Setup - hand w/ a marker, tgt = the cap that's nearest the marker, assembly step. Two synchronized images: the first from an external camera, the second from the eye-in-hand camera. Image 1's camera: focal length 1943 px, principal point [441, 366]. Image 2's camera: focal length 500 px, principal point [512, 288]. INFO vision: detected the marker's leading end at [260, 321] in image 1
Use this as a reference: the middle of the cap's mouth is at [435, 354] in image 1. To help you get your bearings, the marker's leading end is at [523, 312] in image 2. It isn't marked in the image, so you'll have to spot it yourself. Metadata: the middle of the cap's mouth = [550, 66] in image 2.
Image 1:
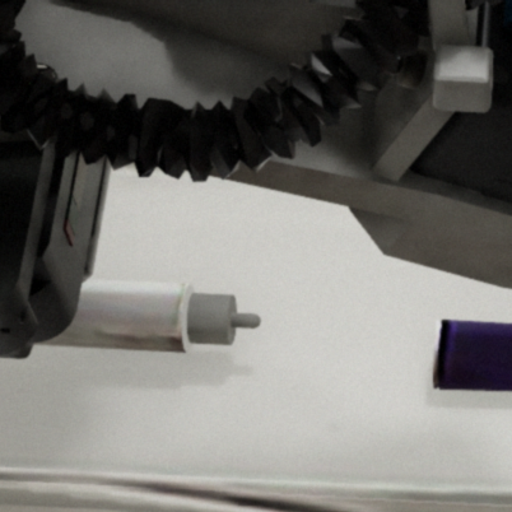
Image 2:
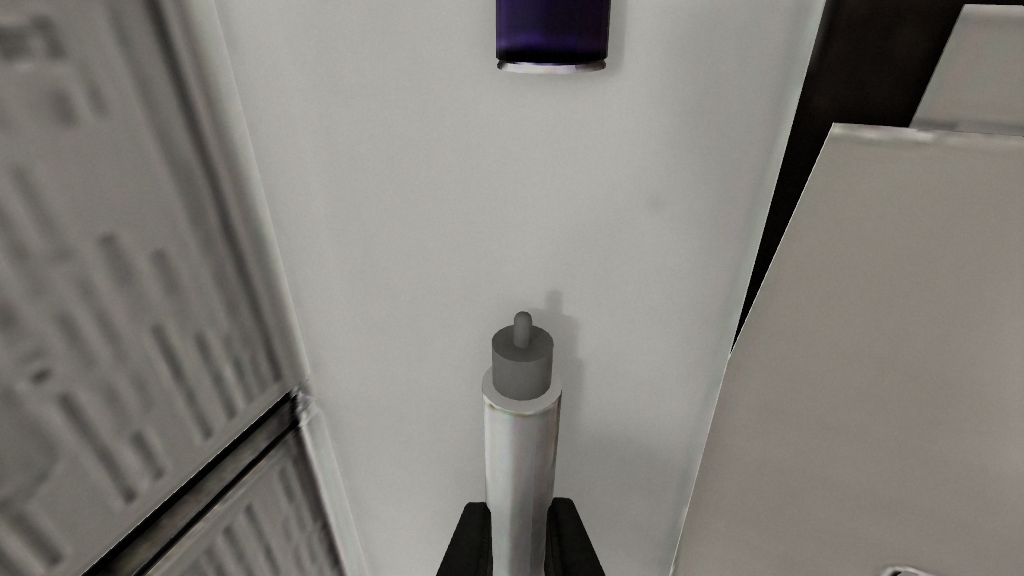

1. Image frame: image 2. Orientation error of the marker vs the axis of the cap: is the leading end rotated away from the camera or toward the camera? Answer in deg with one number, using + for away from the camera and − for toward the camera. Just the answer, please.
-1.1

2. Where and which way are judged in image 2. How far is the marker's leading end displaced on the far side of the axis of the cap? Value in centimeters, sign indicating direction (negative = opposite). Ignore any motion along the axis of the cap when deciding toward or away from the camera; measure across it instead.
-0.40

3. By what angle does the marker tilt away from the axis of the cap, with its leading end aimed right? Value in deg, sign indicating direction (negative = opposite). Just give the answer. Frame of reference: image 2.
0.9

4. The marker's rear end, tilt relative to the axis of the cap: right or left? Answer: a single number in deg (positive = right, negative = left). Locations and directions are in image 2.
-0.9

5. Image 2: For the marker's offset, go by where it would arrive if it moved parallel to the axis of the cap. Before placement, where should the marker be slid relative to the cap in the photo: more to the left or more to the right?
It should be slid more to the right.

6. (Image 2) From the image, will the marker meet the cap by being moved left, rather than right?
No
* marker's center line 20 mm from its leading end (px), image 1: [153, 316]
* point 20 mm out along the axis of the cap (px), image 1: [327, 349]
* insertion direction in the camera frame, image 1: [1.00, 0.04, -0.05]
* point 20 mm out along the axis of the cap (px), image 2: [546, 223]
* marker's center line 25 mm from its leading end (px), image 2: [520, 433]
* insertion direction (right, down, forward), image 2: [-0.01, -0.86, -0.51]
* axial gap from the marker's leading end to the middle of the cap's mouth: 3.22 cm
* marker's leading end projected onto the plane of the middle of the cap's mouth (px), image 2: [524, 71]
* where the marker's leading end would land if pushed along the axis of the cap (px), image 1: [436, 328]
